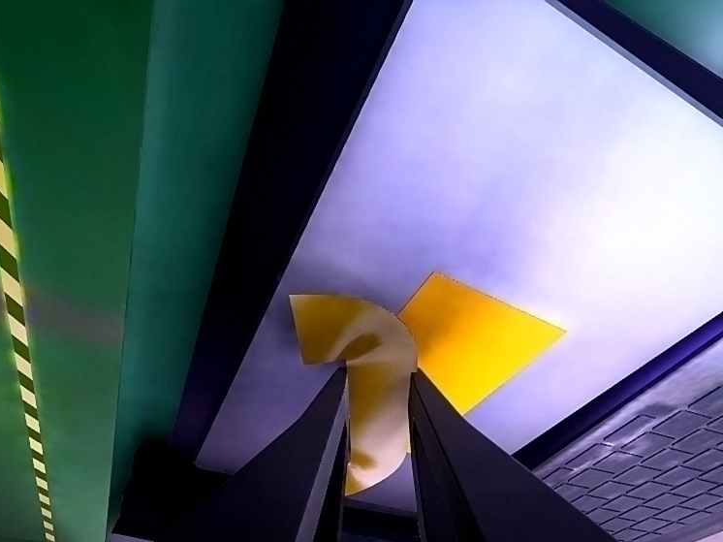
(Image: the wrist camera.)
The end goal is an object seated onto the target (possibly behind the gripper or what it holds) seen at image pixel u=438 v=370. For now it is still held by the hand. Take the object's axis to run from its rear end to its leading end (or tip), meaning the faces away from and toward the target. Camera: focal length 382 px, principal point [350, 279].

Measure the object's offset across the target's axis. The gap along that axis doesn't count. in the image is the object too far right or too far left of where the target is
too far left
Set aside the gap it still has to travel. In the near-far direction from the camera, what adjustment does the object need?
Move it nearer the camera.
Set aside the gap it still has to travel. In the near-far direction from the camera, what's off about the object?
It's too far from the camera.
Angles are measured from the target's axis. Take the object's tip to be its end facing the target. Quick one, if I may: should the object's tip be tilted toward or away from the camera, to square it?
Away
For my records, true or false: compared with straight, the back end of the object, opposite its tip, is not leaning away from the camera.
False
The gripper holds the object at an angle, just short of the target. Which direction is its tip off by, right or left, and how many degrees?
Left, 6 degrees
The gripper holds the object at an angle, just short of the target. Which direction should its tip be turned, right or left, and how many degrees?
Right, 6 degrees
